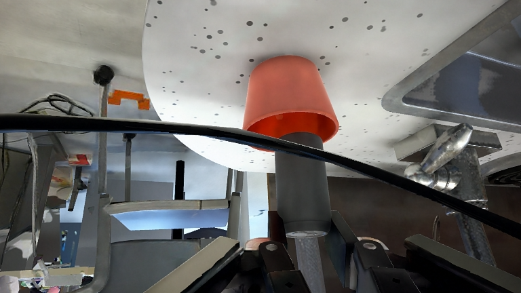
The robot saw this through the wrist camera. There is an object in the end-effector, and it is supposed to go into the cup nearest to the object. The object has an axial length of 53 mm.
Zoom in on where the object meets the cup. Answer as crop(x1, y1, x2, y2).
crop(200, 40, 430, 270)
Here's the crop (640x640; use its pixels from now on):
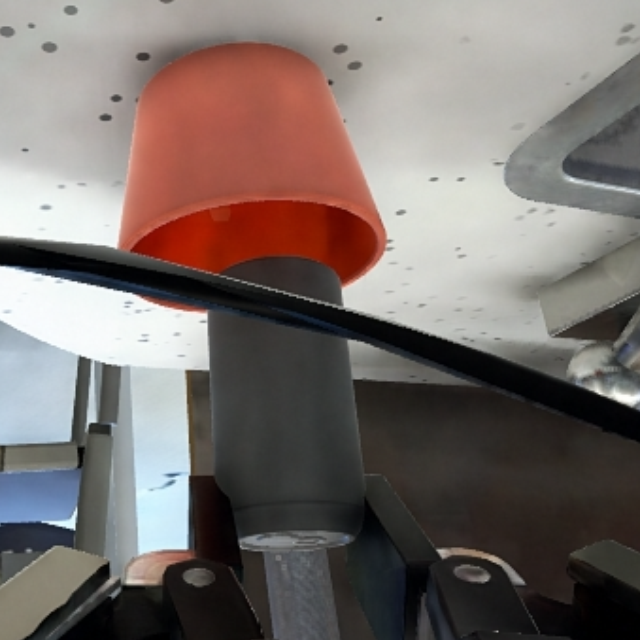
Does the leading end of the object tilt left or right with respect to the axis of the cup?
right
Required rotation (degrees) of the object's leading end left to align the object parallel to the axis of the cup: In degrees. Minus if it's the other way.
2
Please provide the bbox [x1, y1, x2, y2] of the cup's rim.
[124, 201, 376, 311]
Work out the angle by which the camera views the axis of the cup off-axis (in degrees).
65
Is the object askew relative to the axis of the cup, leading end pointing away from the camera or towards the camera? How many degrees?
3 deg away
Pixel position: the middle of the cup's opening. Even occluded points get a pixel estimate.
(250, 263)
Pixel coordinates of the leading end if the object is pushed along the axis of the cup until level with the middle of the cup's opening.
(269, 260)
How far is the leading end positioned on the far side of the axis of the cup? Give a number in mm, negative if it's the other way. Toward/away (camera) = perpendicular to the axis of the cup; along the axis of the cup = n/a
-0.6
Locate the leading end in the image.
(272, 281)
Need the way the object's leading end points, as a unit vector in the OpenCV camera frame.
[-0.02, -0.90, 0.43]
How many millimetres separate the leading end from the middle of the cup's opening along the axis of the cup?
4.9 mm
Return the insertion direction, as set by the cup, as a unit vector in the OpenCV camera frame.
[-0.06, -0.92, 0.39]
